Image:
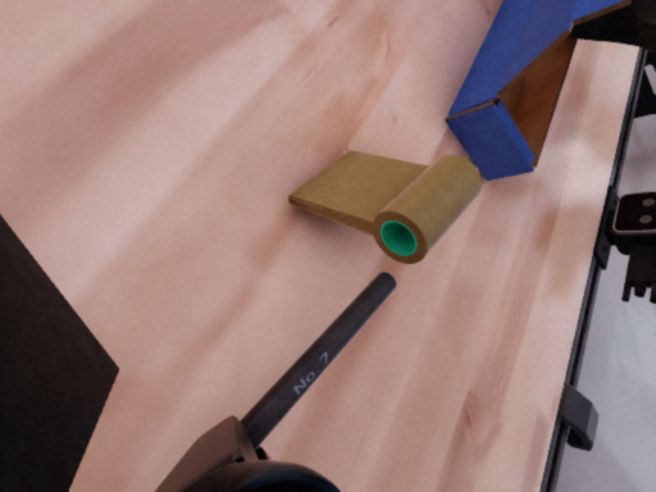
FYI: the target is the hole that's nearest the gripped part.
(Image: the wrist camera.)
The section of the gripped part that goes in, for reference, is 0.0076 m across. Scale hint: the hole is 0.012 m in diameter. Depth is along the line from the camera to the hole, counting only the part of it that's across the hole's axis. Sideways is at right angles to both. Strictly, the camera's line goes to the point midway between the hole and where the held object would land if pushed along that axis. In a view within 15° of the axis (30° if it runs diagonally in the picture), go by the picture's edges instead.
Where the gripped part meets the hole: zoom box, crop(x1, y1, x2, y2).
crop(310, 210, 470, 370)
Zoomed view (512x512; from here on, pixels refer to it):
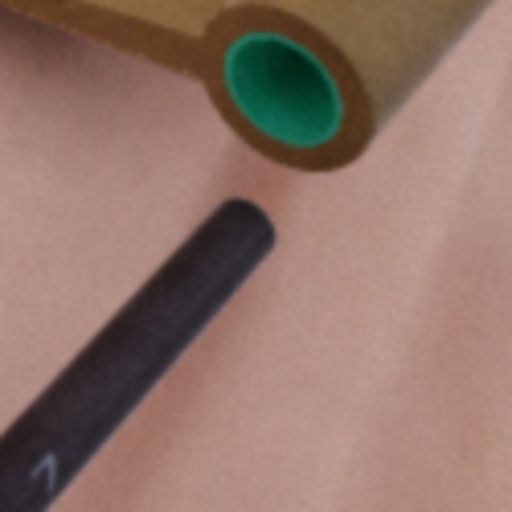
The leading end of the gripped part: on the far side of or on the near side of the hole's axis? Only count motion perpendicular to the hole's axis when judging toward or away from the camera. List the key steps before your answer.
Leading end at [256, 215], hole at [282, 90]
Gap along the axis ≈ 8.1 mm
Pushed straight in, it lands at [298, 168]
Its miss has a component of 46.9 px to the far side
Scale that way ≈ 6.45 px/mm
Offset = 46.9 / 6.45 = 7.3 mm
Answer: far side
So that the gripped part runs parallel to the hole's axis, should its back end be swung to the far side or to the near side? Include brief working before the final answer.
Leading end at [256, 215]
30 mm back along its center line: [68, 422]
If it were straight, that would be at [76, 414]
The difference has a component of 12.0 px to the far side
At about 5.09 px/mm, that's 12.0 / 5.09 = 2.4 mm
Its back end leans asin(2.4 / 30) = 5° that way, so its leading end points to the near side
Answer: near side
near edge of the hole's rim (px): [309, 59]
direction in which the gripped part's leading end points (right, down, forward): [0.63, -0.59, 0.50]
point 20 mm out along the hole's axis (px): [169, 207]
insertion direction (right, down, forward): [0.61, -0.55, 0.57]
